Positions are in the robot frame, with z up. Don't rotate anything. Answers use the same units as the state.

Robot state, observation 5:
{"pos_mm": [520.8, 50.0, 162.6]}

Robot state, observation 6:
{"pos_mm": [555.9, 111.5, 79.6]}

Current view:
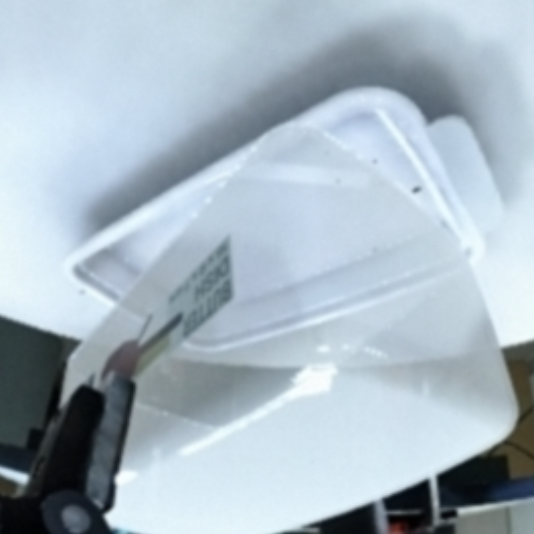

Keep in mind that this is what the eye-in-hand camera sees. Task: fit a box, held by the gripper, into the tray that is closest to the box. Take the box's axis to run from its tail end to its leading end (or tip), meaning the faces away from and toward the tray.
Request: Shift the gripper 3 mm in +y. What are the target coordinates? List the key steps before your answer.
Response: Now at [555.9, 111.5, 79.6]
Move by [0.0, 3.0, 0.0]
x: 555.9 + 0.0 = 555.9
y: 111.5 + 3.0 = 114.5
z: 79.6 + 0.0 = 79.6
Answer: [555.9, 114.5, 79.6]

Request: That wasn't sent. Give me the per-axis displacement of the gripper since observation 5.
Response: [35.1, 61.5, -83.0]
